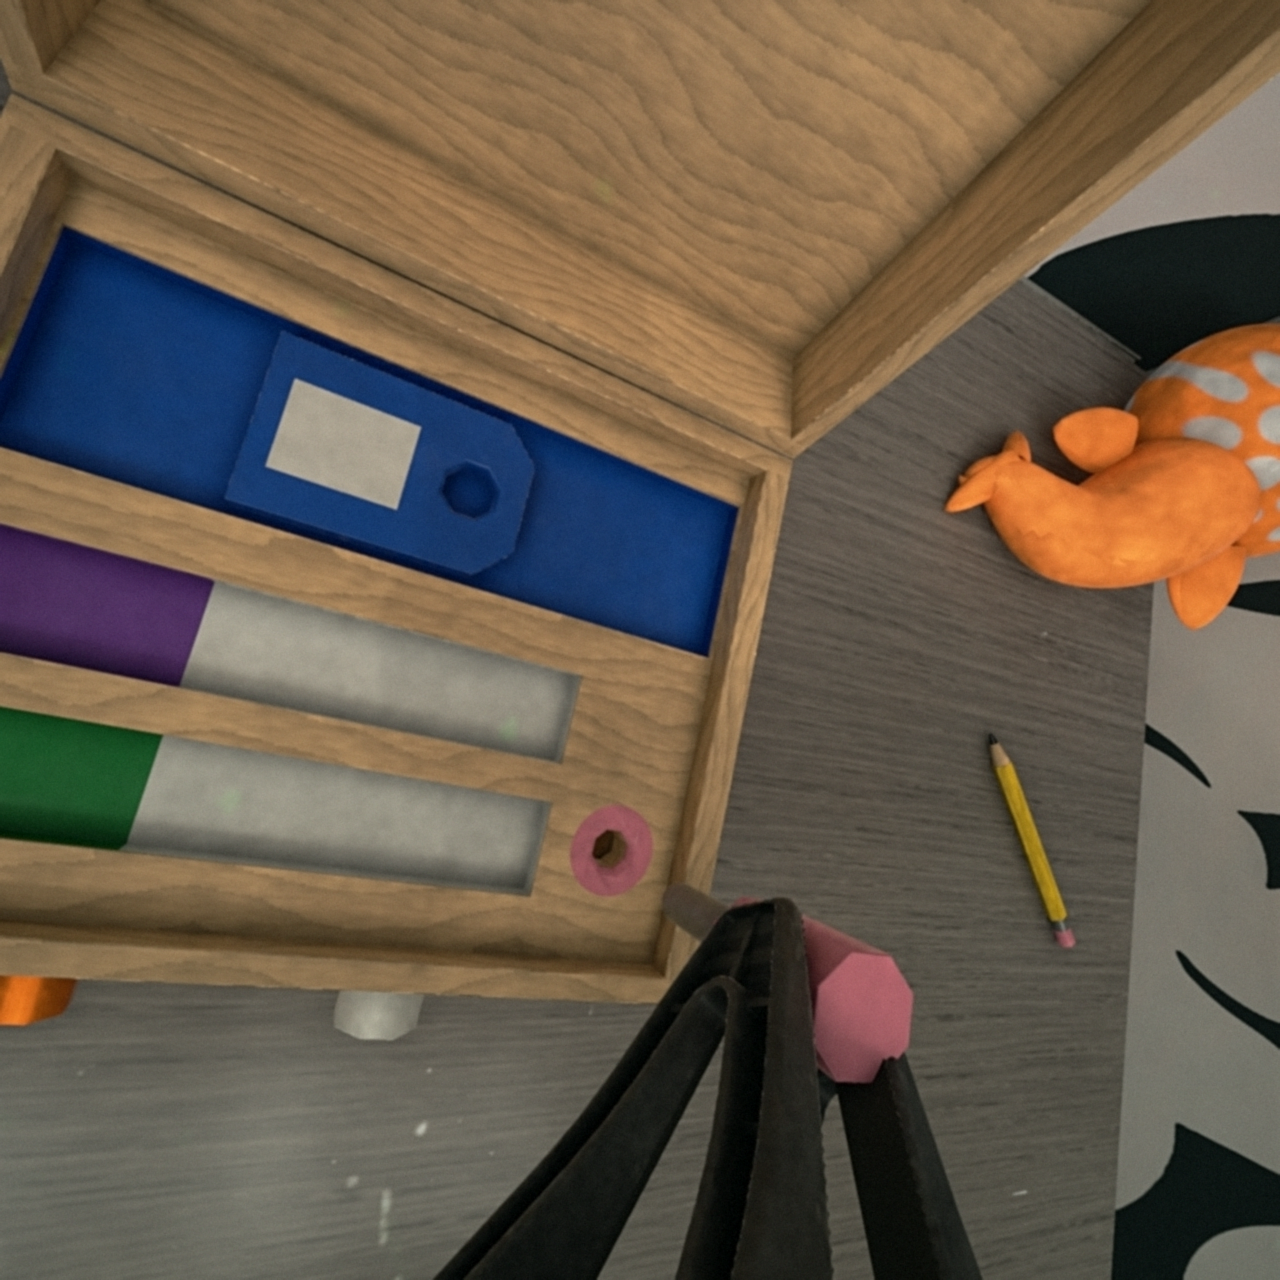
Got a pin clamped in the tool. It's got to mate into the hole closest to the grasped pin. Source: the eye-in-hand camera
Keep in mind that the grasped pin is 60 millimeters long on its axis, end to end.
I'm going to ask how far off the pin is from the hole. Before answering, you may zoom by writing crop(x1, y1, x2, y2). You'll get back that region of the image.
crop(540, 760, 740, 960)
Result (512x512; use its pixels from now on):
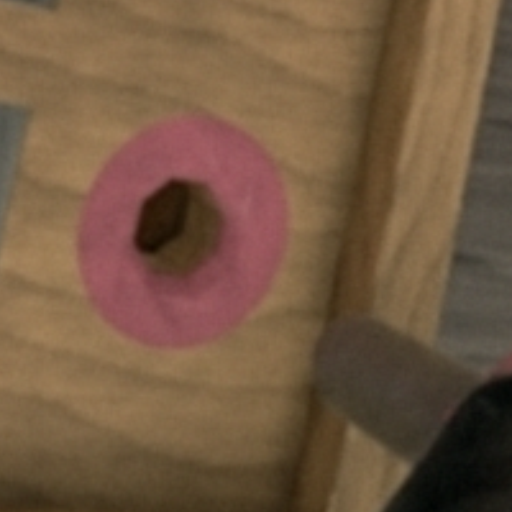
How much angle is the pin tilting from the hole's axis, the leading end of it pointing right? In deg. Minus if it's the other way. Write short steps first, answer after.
Leading end at (338, 353)
10 mm back along its center line: (390, 385)
If it were straight, that would be at (398, 393)
The difference has a component of 8.1 px left
At about 11.52 px/mm, that's 8.1 / 11.52 = 0.7 mm
Its back end leans asin(0.7 / 10) = 4° that way, so its leading end points right
Answer: 4
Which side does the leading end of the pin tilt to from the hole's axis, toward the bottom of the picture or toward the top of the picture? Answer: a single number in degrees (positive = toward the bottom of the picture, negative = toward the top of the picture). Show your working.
Leading end at (338, 353)
10 mm back along its center line: (390, 385)
If it were straight, that would be at (398, 393)
The difference has a component of 9.3 px toward the top of the picture
At about 13.32 px/mm, that's 9.3 / 13.32 = 0.7 mm
Its back end leans asin(0.7 / 10) = 4° that way, so its leading end points toward the bottom of the picture
Answer: 4
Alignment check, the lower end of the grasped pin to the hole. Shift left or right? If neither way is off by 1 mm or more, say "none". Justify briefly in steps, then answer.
Leading end at (338, 353), hole at (186, 231)
Gap along the axis ≈ 26.1 mm
Pushed straight in, it lands at (213, 270)
Its miss has a component of 27.4 px right
Scale that way ≈ 9.62 px/mm
Offset = 27.4 / 9.62 = 2.8 mm
Answer: Left
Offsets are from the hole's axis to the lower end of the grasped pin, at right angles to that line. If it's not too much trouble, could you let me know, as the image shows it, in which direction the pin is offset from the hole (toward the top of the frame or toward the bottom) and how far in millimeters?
Toward the bottom of the frame, 4.0 mm
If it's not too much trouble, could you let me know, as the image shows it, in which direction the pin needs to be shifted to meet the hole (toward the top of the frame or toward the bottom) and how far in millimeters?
Toward the top of the frame, 4.0 mm
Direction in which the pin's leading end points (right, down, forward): [-0.35, 0.13, 0.93]
